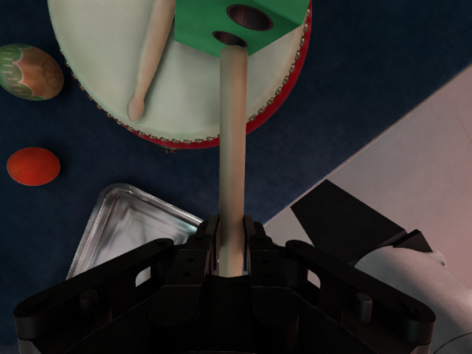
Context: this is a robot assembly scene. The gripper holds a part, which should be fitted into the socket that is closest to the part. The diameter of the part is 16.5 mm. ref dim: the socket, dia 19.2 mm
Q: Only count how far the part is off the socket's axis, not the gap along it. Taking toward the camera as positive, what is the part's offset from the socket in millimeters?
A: 3.7 mm

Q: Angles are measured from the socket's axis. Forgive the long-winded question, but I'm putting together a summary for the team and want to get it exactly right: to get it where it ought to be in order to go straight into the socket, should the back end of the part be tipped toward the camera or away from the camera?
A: Away

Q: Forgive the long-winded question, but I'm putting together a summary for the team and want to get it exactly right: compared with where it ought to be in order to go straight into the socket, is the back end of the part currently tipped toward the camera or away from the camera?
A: Toward

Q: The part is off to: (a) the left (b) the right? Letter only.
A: b

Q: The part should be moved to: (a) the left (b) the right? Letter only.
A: a

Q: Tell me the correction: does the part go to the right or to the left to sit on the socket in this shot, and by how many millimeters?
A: To the left, 3.3 millimeters

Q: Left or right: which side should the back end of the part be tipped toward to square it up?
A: Left

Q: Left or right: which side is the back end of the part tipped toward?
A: Right

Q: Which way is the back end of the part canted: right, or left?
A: It's canted right.
